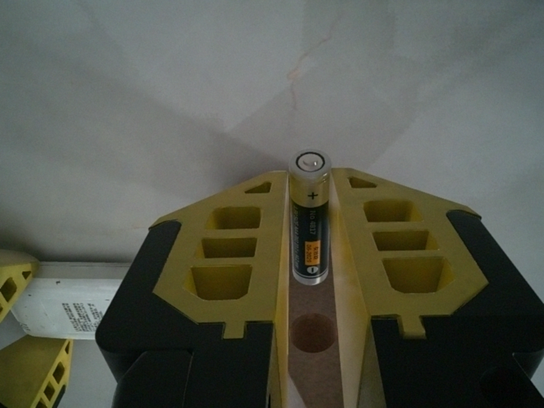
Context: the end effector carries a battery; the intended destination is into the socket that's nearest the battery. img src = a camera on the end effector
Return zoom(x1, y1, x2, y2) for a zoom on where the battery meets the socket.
zoom(200, 40, 530, 370)
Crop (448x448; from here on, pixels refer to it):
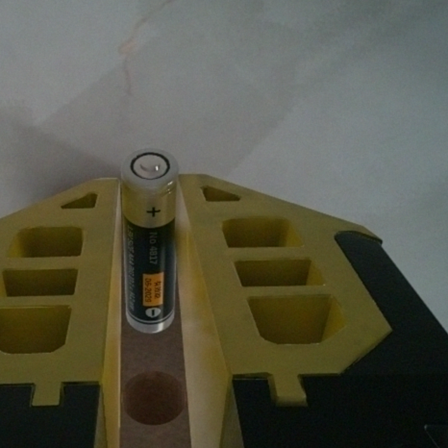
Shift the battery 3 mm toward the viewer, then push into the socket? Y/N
No. That move goes the wrong way. Tilt the battery's back end 5° away from the viewer, pivoting on its leading end. Move the battery 3 mm away from the viewer. Then slide it straight in.
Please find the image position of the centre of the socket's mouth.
x=153, y=397
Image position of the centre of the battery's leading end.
x=150, y=315
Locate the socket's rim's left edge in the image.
x=120, y=398
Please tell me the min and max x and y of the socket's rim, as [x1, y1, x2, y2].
[121, 371, 186, 425]
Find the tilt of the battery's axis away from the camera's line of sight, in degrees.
36
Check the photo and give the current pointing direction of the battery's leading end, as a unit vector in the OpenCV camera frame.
[0.05, 0.68, 0.73]
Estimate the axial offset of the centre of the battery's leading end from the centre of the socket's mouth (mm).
34
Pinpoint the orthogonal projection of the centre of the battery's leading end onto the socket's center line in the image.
x=148, y=304
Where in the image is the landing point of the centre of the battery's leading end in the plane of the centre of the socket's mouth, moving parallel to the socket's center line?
x=154, y=408
